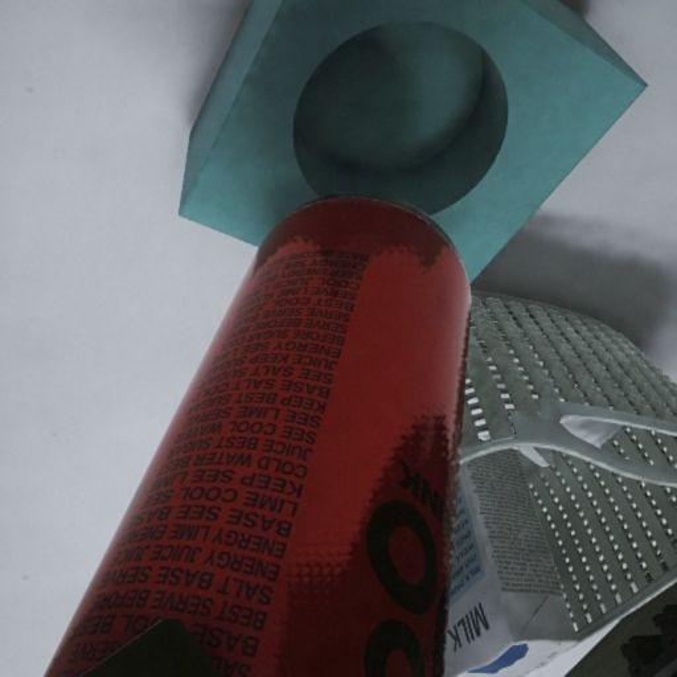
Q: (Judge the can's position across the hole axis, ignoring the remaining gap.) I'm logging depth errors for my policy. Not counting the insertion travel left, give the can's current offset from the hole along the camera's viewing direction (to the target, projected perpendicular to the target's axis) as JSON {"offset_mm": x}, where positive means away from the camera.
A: {"offset_mm": 23.3}
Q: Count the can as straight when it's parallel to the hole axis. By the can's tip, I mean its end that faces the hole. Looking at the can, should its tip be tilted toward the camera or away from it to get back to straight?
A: toward
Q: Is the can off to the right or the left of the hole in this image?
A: The left
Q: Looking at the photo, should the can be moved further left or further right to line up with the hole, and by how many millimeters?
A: Further right, 18.4 mm
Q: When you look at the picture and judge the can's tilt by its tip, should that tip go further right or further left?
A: The tip should go further left.
